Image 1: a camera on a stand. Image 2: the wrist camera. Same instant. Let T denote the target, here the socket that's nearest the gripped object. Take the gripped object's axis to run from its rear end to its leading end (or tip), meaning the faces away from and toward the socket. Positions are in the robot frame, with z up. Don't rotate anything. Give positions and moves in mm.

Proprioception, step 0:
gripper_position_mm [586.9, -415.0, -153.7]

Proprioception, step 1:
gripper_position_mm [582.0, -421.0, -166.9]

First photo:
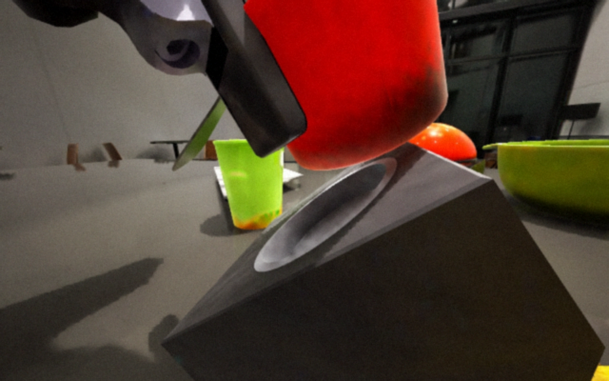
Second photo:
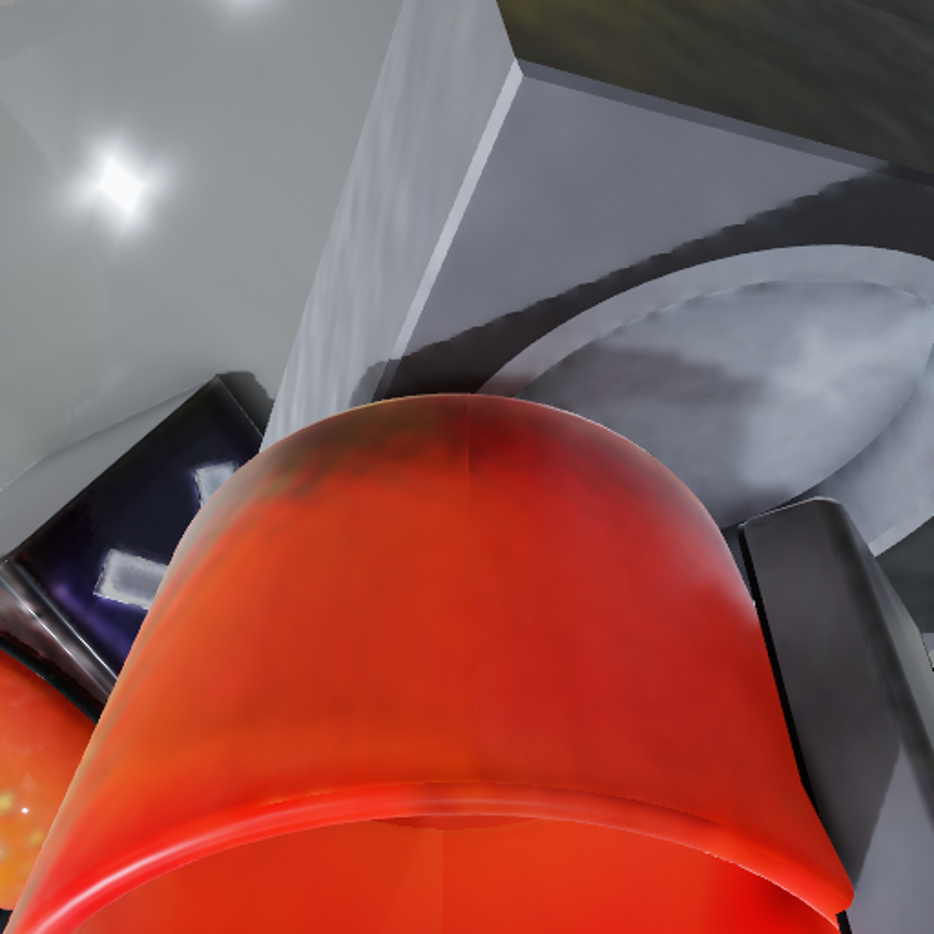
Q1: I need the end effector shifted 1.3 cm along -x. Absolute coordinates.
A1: [569.0, -421.0, -166.9]
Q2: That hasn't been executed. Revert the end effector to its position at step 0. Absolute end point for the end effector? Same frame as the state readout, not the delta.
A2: [586.9, -415.0, -153.7]
